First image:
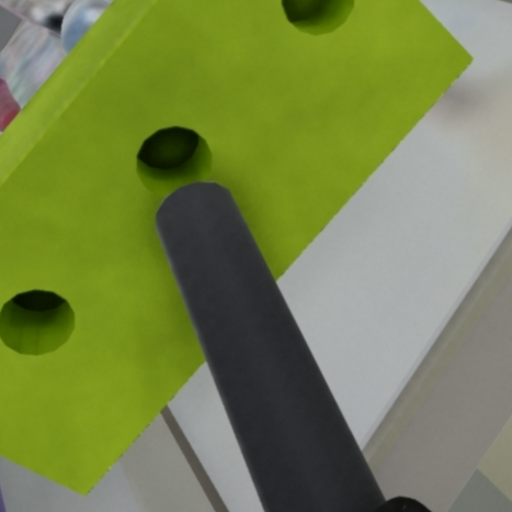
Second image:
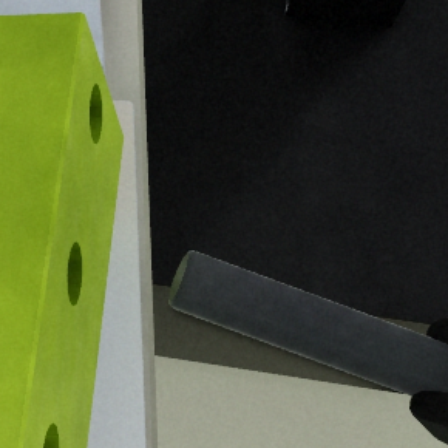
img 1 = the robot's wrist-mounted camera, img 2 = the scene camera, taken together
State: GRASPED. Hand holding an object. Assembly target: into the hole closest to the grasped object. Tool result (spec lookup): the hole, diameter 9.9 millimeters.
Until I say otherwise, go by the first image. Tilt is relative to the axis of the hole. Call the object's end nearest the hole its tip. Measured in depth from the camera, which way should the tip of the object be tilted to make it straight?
Away from the camera
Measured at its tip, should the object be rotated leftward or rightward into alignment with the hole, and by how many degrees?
Rightward, 3°
